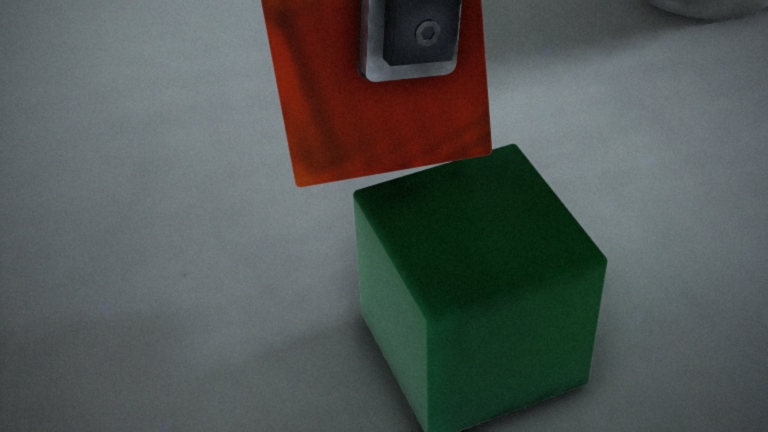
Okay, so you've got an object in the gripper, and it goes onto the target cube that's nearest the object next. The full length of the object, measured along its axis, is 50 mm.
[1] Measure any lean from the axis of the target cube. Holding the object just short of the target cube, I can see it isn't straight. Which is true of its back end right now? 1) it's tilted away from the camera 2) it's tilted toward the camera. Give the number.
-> 1
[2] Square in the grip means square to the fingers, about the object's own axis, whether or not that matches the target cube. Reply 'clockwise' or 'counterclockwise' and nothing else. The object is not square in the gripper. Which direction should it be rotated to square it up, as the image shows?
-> counterclockwise
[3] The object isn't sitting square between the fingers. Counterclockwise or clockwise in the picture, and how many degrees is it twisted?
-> Clockwise, 12.1°
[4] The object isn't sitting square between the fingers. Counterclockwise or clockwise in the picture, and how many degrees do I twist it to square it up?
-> Counterclockwise, 12.1°
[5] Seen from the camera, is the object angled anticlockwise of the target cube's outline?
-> No
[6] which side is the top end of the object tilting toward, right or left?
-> left
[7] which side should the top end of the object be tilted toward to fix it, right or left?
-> right
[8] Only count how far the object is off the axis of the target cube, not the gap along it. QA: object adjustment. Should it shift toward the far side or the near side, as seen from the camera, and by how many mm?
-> Near side, 23 mm
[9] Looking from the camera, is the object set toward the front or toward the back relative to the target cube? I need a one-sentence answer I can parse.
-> It is set toward the back.
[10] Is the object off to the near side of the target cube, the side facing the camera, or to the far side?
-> far
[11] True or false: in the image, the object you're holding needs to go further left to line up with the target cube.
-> False
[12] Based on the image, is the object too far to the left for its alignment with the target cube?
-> Yes
